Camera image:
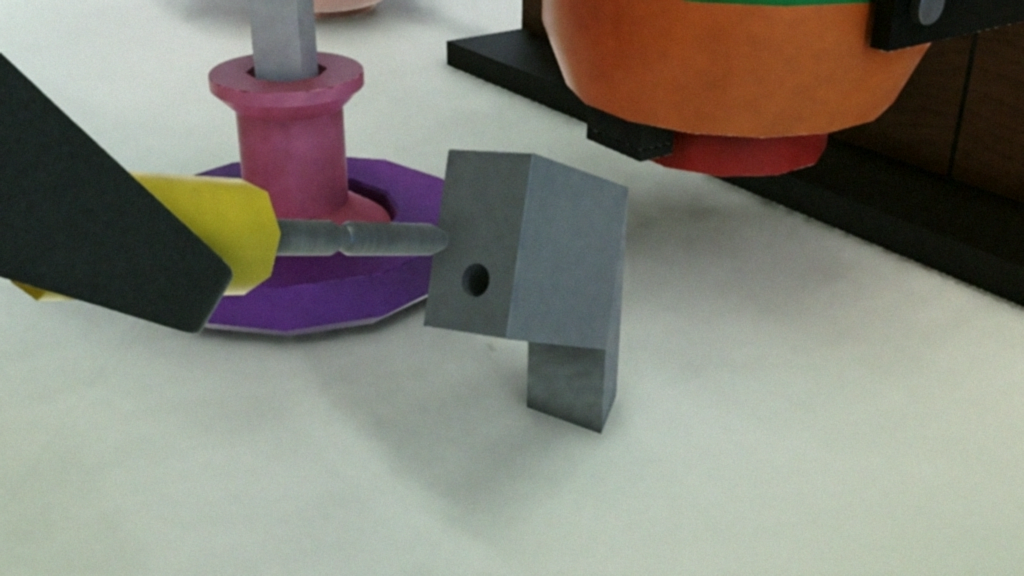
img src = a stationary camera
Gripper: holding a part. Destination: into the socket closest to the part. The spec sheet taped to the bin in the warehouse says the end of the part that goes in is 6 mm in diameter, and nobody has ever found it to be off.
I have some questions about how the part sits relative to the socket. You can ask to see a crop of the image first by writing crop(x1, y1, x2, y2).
crop(350, 110, 610, 370)
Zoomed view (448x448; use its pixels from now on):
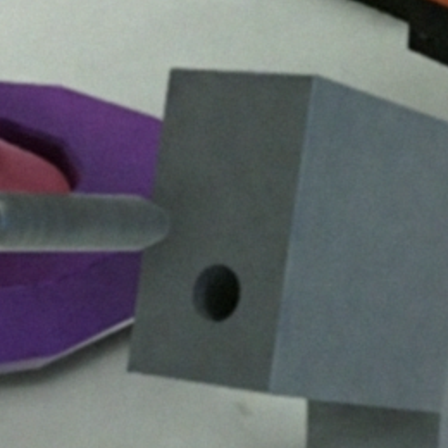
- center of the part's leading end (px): (160, 223)
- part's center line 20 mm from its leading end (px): (31, 221)
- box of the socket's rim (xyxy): [192, 264, 240, 322]
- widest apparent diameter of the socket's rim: 58 px
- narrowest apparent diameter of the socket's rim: 47 px
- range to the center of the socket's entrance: 23.7 cm
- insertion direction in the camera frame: [0.55, 0.09, 0.83]
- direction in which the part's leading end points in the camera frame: [0.62, -0.02, 0.79]

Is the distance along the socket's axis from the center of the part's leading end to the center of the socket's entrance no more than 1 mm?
no
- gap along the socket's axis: 18 mm
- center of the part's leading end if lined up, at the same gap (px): (124, 277)

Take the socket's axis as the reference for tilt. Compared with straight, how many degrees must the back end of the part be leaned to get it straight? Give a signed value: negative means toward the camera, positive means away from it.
-3.6°

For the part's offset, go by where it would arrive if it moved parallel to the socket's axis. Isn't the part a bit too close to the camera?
Yes

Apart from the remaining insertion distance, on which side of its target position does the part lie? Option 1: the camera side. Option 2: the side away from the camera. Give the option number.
1

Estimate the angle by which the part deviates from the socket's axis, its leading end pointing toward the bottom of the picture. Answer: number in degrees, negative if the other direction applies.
-7.4

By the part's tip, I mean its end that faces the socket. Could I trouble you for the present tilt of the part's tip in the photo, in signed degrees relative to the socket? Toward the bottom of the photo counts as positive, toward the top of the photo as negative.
-7.4°

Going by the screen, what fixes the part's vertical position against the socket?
Bring it lower

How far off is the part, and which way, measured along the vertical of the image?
7 mm toward the top
